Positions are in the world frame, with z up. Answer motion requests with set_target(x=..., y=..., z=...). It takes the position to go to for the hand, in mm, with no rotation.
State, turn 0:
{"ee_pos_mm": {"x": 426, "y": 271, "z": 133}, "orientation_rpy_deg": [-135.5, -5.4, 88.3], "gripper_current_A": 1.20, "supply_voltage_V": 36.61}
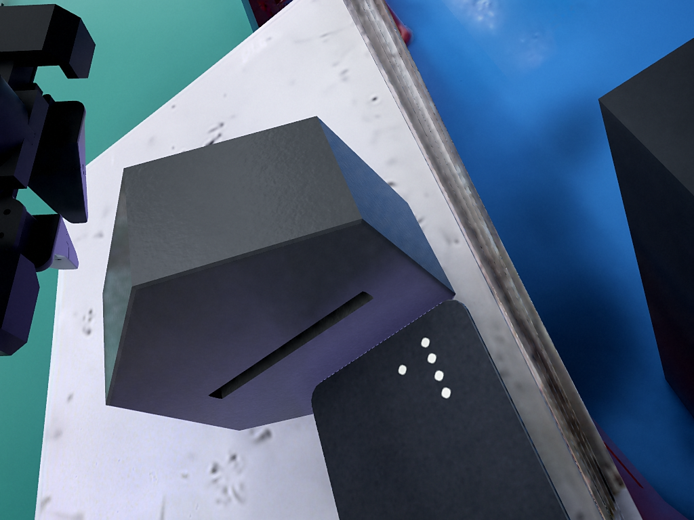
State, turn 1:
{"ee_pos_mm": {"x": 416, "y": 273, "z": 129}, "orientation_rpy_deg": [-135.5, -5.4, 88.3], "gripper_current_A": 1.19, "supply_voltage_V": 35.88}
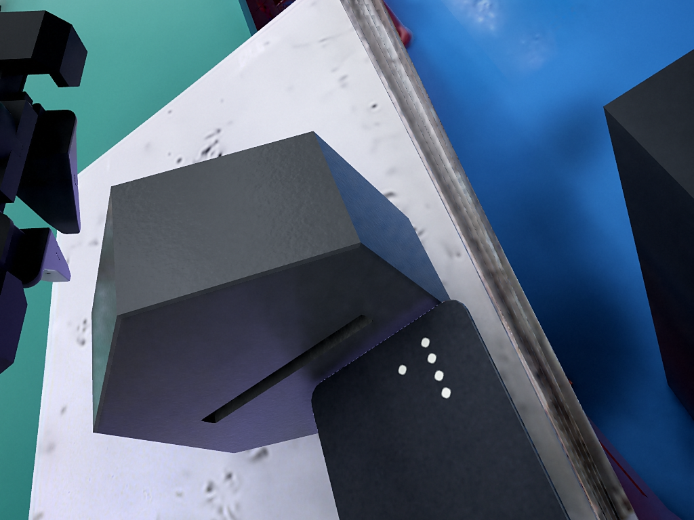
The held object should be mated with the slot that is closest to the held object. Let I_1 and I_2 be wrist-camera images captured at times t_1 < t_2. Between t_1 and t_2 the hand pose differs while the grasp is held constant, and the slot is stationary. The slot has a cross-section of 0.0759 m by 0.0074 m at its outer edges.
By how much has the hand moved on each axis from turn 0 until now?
{"x": -10, "y": 2, "z": -4}
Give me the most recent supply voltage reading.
35.88 V
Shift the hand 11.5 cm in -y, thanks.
set_target(x=416, y=158, z=129)
